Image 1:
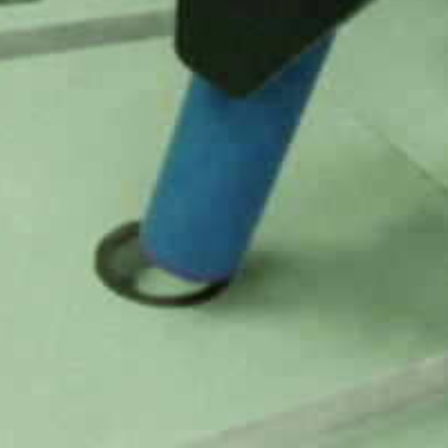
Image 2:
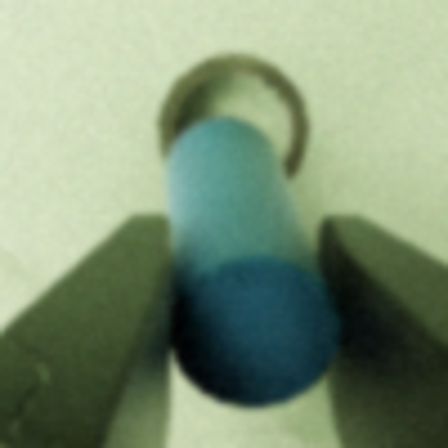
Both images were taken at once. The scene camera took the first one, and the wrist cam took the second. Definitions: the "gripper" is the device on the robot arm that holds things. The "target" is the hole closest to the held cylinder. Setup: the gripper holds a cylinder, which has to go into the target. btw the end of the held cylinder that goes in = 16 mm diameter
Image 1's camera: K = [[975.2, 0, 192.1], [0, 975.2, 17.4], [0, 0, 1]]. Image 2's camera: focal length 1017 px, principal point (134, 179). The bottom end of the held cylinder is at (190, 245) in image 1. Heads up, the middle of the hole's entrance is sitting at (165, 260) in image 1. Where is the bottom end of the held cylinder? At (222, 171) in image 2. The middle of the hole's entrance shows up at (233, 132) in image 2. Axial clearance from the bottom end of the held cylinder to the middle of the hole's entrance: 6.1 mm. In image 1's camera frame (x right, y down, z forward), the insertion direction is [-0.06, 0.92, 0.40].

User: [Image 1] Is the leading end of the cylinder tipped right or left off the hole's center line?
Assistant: Left
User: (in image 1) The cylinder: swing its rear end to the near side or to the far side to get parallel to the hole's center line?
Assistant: Far side
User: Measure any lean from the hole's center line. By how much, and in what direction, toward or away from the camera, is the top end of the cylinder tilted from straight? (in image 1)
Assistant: 6° toward the camera
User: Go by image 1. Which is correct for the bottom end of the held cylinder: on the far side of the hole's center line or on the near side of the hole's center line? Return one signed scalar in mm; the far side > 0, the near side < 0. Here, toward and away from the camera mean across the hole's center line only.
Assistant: -4
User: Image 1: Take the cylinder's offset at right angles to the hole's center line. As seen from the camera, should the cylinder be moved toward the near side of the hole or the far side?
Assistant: far
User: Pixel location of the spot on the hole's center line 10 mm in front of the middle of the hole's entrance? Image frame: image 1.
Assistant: (168, 206)
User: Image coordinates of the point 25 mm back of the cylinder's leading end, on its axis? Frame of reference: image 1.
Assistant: (239, 112)
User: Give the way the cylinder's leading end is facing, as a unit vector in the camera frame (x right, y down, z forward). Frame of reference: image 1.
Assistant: [-0.27, 0.84, 0.47]
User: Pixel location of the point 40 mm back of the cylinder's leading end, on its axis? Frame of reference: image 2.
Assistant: (246, 292)
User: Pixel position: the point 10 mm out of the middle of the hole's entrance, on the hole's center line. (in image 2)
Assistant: (236, 135)
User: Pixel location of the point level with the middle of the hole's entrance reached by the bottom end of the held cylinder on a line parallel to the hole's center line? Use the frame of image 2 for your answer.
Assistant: (220, 167)
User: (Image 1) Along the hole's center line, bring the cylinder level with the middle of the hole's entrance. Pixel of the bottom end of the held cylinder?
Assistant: (188, 278)
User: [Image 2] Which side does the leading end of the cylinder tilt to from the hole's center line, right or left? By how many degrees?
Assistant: Left, 1°
